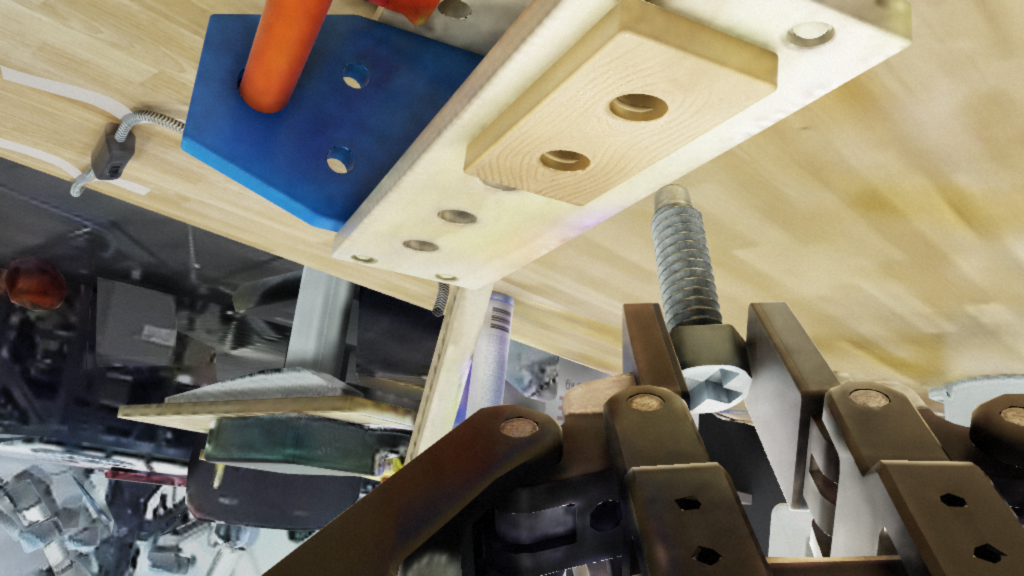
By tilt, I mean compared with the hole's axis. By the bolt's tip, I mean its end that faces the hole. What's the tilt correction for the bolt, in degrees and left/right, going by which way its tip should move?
9.3° right

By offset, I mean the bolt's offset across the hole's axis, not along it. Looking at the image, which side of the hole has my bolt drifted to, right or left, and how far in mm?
Right, 8.8 mm

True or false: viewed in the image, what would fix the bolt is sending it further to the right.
False

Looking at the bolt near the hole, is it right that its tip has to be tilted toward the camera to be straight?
Yes

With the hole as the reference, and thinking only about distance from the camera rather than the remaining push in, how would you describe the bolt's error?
Further from the camera than the target

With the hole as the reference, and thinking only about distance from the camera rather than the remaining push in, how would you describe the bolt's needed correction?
Closer to the camera
